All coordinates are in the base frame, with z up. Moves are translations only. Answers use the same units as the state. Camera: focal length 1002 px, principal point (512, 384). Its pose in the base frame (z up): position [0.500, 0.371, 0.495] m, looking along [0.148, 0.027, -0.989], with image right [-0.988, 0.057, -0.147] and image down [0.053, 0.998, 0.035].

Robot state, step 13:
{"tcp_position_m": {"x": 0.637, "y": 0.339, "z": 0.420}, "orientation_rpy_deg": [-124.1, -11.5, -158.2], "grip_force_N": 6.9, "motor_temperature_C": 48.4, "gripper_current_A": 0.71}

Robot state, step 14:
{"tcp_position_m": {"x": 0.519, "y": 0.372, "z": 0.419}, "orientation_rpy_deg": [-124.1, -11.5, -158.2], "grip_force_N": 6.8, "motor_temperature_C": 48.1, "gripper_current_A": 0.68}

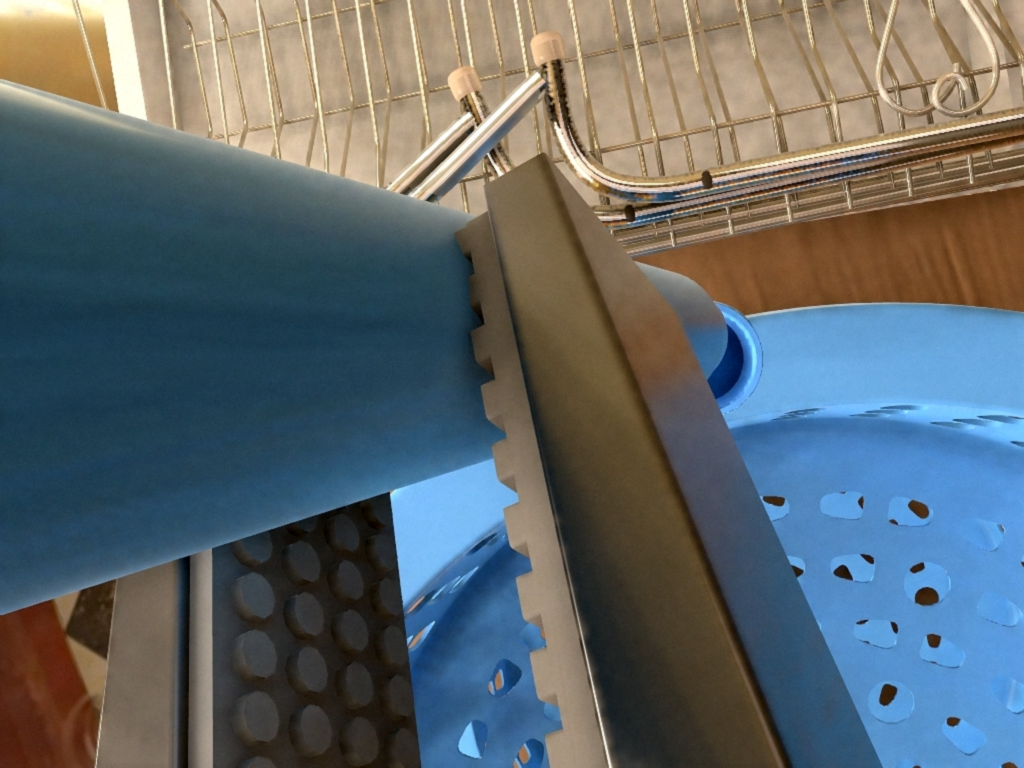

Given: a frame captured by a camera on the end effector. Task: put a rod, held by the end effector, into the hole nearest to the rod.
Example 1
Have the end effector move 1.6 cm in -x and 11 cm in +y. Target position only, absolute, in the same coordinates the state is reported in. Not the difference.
{"x": 0.503, "y": 0.482, "z": 0.419}
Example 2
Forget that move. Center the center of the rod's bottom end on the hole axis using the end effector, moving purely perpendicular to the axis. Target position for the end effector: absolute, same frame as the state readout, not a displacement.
{"x": 0.514, "y": 0.377, "z": 0.419}
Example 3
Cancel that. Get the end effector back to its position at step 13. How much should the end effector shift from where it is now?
{"x": 0.118, "y": -0.033, "z": 0.001}
